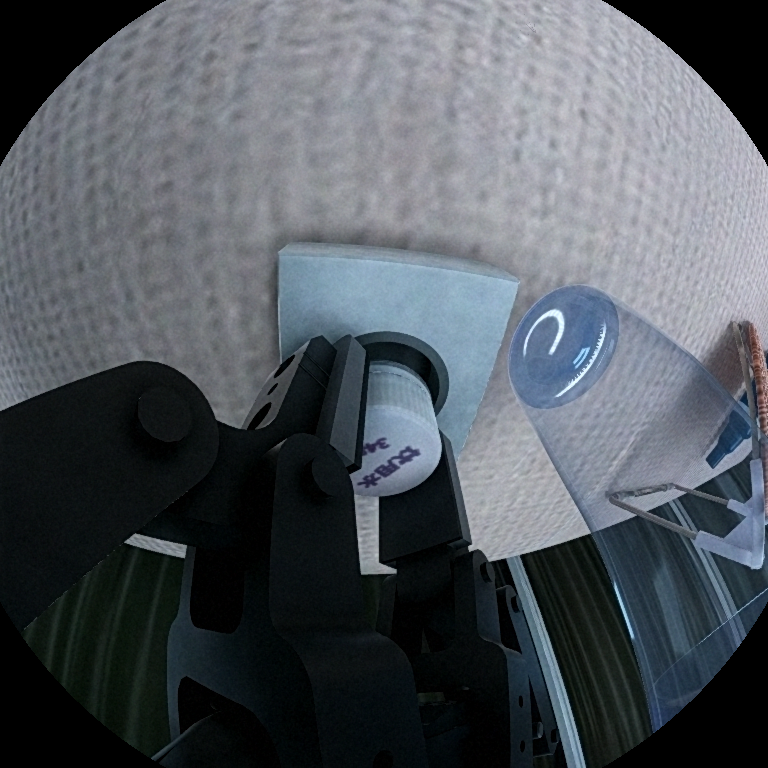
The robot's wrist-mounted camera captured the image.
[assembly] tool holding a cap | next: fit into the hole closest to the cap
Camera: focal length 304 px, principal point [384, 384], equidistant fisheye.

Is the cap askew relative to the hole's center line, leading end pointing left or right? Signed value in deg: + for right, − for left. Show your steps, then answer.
Leading end at [375, 409]
10 mm back along its center line: [376, 433]
If it were straight, that would be at [378, 434]
The difference has a component of 1.7 px left
At about 3.99 px/mm, that's 1.7 / 3.99 = 0.4 mm
Its tail end leans asin(0.4 / 10) = 2° that way, so its leading end points right
Answer: 2

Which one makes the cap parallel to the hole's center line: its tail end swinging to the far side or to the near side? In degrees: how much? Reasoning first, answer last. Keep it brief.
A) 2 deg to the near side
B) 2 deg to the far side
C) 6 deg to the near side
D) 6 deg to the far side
If it were straight, the cap would be seen about 40° from end-on
It's seen about 38° from end-on
Its tail end leans 40 - 38 = 2° to the near side, so its leading end points to the far side
Answer: B

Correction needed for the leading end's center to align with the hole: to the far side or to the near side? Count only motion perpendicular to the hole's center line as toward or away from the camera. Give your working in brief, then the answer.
Leading end at [375, 409], hole at [382, 394]
Gap along the axis ≈ 3.9 mm
Pushed straight in, it lands at [374, 400]
Its miss has a component of 5.0 px to the far side
Scale that way ≈ 2.79 px/mm
Offset = 5.0 / 2.79 = 1.8 mm
Answer: Near side
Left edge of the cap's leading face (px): [320, 415]
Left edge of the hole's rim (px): [324, 402]
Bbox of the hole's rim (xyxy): [323, 341, 439, 436]
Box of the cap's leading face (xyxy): [319, 359, 431, 449]
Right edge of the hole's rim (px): [439, 386]
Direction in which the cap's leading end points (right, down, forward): [-0.05, -0.54, 0.84]
